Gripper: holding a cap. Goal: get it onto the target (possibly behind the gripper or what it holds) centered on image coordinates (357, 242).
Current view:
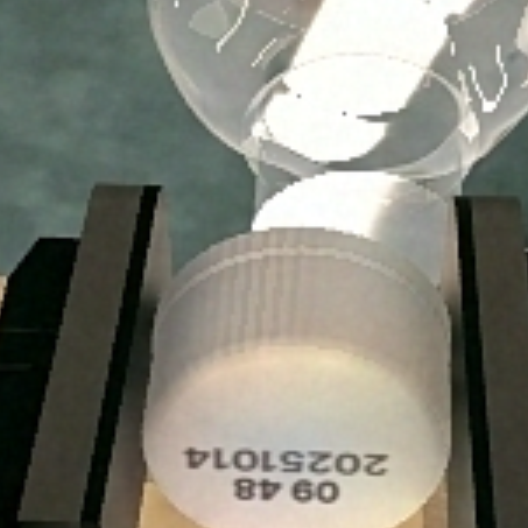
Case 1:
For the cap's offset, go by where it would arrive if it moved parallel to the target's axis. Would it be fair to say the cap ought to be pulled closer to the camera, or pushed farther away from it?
pushed
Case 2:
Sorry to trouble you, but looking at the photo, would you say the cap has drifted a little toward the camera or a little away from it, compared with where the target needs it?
toward
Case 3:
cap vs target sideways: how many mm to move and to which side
6 mm, right
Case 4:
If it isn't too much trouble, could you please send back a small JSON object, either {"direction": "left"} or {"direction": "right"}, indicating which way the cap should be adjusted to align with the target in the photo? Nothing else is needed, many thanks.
{"direction": "right"}
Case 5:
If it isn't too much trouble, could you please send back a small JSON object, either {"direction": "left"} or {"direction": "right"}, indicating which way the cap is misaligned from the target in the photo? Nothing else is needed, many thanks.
{"direction": "left"}
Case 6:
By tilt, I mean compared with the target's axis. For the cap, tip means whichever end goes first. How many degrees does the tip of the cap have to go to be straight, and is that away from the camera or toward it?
9.1°, toward the camera
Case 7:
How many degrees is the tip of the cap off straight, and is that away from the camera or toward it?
9.1°, away from the camera
